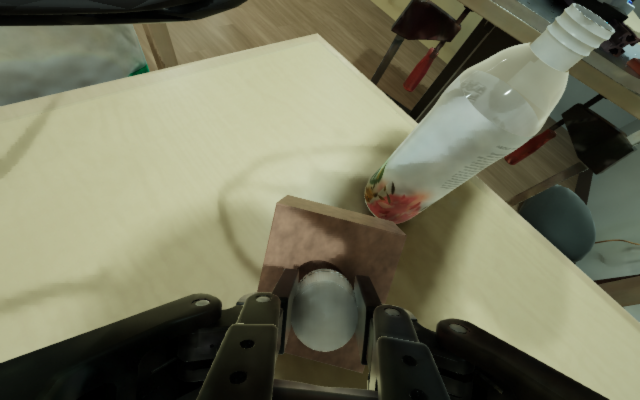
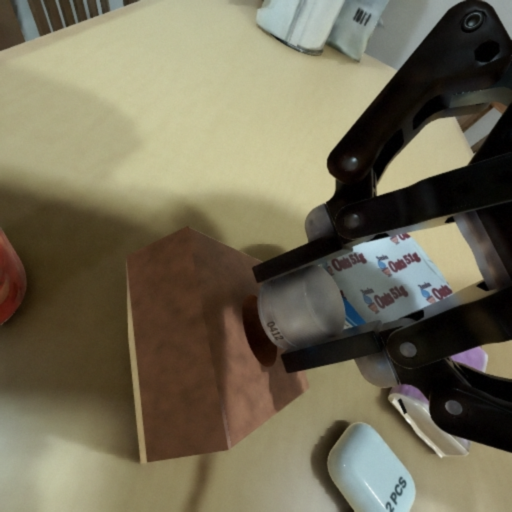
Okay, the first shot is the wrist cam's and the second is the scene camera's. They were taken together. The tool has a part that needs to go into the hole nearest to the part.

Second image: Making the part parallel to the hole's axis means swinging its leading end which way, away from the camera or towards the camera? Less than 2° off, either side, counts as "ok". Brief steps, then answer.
If it were straight, the part would be seen about 71° from end-on
It's seen about 55° from end-on
Its tail end leans 71 - 55 = 16° towards the camera, so its leading end points away from the camera
=> towards
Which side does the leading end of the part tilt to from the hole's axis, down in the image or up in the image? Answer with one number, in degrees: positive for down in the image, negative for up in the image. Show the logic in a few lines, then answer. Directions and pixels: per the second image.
Leading end at (281, 313)
20 mm back along its center line: (320, 300)
If it were straight, that would be at (324, 299)
The difference has a component of 0.0 px down in the image
At about 2.48 px/mm, that's 0.0 / 2.48 = 0.0 mm
Its tail end leans asin(0.0 / 20) = 0° that way
=> 0
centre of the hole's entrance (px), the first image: (318, 287)
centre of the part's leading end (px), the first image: (324, 300)
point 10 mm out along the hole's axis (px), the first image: (317, 297)
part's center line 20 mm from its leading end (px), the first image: (324, 313)
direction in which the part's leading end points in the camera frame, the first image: [0.02, 0.13, 0.99]
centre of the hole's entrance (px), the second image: (260, 329)
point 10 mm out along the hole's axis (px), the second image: (280, 323)
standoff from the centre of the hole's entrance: 12.0 mm
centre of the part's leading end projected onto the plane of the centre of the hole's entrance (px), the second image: (258, 320)
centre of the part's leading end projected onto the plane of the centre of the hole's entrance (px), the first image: (325, 288)
